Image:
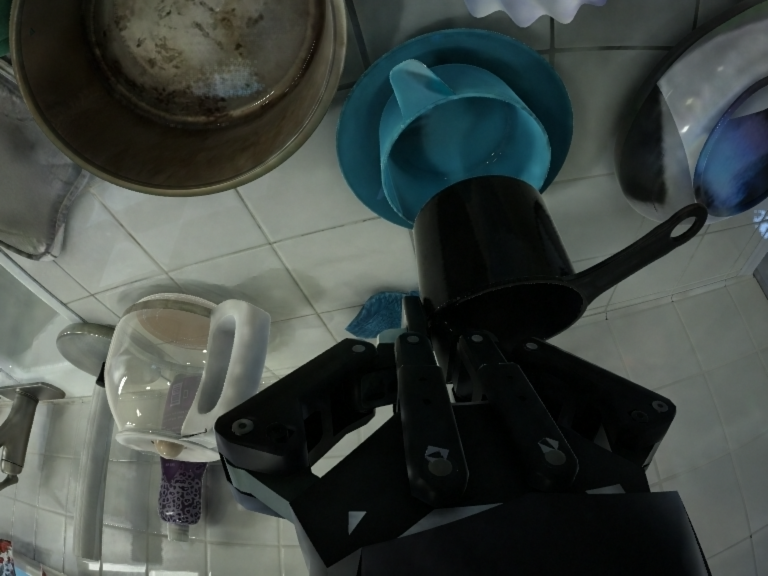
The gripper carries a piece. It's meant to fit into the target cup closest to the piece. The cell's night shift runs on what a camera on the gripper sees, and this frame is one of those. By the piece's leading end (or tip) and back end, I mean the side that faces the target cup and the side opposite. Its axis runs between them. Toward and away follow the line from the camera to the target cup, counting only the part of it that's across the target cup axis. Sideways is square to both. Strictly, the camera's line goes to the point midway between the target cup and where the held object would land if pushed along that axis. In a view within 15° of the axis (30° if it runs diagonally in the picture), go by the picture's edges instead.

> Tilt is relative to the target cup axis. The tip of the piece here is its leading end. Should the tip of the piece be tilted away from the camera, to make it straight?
Yes
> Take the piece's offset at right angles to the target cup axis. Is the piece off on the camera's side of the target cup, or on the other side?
the other side
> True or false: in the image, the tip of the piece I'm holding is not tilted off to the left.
True
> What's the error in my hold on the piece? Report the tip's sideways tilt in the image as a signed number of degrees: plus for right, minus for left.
3°
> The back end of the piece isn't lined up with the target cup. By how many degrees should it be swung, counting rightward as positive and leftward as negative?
+3°
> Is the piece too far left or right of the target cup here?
left
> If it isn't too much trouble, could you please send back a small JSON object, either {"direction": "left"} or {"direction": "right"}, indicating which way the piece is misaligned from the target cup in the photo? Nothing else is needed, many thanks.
{"direction": "left"}
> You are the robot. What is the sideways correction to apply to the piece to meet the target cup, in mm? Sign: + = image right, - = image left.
+4.2 mm
